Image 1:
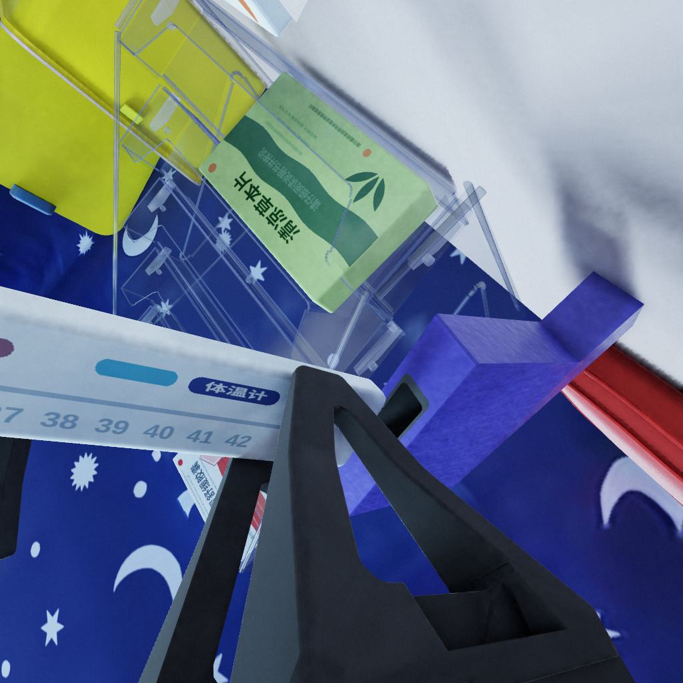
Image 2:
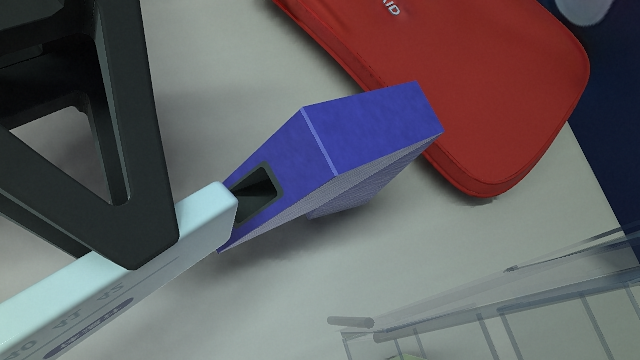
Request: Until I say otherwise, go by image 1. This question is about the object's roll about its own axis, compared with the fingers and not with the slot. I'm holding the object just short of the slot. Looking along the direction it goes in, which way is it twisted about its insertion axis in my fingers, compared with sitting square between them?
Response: Counterclockwise
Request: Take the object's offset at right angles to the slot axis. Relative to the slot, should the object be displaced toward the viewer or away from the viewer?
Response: Toward the viewer
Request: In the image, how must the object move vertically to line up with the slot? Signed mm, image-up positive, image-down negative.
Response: -1 mm
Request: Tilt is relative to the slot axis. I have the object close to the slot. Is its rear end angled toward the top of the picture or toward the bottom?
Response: Top
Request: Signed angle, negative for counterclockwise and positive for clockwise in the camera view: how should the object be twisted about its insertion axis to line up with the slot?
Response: 16°
